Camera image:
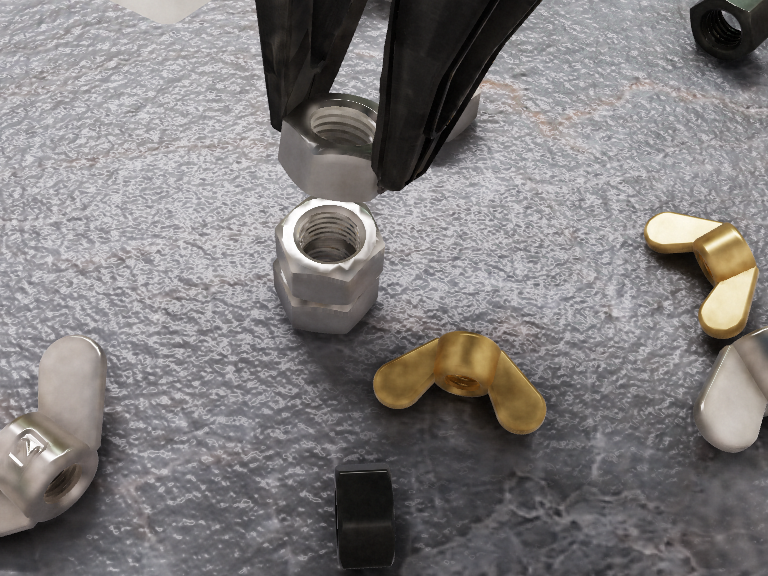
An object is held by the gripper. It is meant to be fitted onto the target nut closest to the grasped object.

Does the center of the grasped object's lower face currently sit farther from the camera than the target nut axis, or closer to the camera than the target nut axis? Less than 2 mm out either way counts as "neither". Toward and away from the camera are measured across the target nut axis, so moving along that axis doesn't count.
Farther
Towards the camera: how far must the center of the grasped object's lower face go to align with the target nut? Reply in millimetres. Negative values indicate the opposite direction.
2.8
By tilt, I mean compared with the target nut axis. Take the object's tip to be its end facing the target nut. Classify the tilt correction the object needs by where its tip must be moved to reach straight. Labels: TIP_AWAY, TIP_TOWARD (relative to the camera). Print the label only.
TIP_AWAY
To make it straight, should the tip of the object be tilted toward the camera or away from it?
The tip should be tilted 15° away from the camera.
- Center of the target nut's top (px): [330, 234]
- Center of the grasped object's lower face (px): [337, 170]
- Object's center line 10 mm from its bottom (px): [343, 133]
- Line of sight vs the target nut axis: 35°
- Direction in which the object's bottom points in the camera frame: [-0.18, 0.73, 0.66]
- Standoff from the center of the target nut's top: 20.7 mm
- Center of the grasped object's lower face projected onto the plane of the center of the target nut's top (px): [336, 224]
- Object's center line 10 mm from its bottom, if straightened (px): [337, 140]
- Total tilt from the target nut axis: 17°
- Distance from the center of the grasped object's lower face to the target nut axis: 3.1 mm
